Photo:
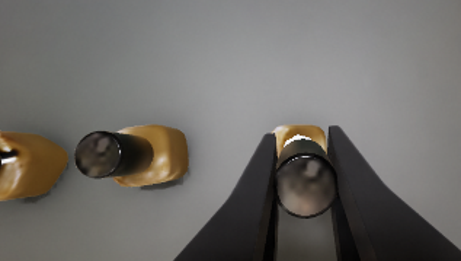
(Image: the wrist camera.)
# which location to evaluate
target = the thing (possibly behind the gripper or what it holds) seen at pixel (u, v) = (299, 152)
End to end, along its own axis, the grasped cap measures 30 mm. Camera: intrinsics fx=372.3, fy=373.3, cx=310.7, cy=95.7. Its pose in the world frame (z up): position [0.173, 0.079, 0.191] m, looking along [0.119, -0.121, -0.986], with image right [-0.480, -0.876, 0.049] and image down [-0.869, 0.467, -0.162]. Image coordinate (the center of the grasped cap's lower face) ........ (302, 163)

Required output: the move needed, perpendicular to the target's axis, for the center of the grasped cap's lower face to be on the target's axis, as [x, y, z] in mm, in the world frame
[3.6, -0.9, 0.0]
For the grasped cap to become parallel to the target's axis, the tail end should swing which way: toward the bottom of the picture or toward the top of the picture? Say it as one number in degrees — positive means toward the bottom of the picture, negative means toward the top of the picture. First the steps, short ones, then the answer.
Leading end at (302, 163)
20 mm back along its center line: (304, 177)
If it were straight, that would be at (305, 164)
The difference has a component of 13.2 px toward the bottom of the picture
At about 3.91 px/mm, that's 13.2 / 3.91 = 3.4 mm
Its tail end leans asin(3.4 / 20) = 10° that way, so its leading end points toward the top of the picture
Answer: -10
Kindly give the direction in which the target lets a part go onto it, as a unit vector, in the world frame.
[0.00, 0.00, -1.00]
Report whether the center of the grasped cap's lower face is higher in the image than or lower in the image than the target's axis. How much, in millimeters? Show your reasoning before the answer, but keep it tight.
Leading end at (302, 163), target at (299, 152)
Gap along the axis ≈ 11.2 mm
Pushed straight on, it lands at (302, 162)
Its miss has a component of 10.5 px toward the bottom of the picture
Scale that way ≈ 2.95 px/mm
Offset = 10.5 / 2.95 = 3.6 mm
Answer: 3.6 mm lower
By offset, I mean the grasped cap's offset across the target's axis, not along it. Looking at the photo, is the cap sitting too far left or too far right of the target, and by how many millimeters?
Too far right, 0.9 mm
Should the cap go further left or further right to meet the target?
left
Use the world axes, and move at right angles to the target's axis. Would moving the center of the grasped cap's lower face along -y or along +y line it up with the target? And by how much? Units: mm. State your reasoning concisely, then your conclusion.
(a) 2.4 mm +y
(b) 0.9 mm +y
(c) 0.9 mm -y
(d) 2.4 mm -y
Move right ≈ -0.9 mm, along [-0.48, -0.88, 0.00]
Move toward the bottom of the picture ≈ -3.6 mm, along [-0.88, 0.48, 0.00]
y: -0.9 × -0.88 + -3.6 × 0.48 = -0.9 mm
Answer: c
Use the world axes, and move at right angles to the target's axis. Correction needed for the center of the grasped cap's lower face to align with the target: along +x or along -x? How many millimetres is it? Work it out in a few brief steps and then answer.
Move right ≈ -0.9 mm, along [-0.48, -0.88, 0.00]
Move toward the bottom of the picture ≈ -3.6 mm, along [-0.88, 0.48, 0.00]
x: -0.9 × -0.48 + -3.6 × -0.88 = 3.6 mm
Answer: 3.6 mm +x
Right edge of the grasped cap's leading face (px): (327, 163)
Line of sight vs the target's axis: 1 deg
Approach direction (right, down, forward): [-0.05, 0.16, 0.99]
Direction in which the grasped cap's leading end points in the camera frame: [-0.05, -0.01, 1.00]
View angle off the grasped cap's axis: 11 deg
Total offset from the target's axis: 3.7 mm
